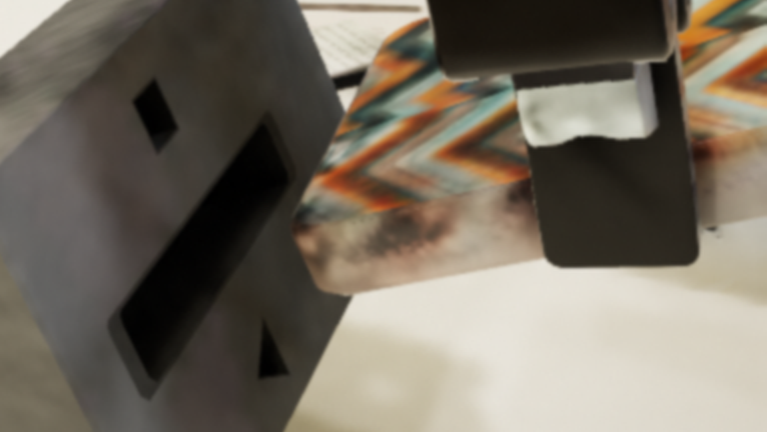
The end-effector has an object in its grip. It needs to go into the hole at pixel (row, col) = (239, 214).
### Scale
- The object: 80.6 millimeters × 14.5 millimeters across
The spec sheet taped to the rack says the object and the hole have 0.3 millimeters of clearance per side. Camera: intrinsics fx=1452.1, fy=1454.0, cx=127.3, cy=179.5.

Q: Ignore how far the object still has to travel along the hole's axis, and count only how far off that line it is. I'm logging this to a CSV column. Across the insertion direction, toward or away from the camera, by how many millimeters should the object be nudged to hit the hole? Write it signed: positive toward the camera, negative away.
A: 6.6
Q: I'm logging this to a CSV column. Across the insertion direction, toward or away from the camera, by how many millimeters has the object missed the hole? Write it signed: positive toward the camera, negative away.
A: -6.6
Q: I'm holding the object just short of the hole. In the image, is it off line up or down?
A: up
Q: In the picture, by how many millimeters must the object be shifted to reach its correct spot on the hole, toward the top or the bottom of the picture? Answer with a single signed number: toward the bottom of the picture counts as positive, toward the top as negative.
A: +9.5 mm
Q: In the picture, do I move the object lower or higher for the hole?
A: Move it lower in the picture.
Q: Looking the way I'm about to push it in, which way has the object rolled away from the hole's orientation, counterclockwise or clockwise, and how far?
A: Counterclockwise, 5°.
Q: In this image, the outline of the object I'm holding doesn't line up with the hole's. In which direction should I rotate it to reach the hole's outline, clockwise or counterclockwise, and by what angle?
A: Clockwise, 5°.
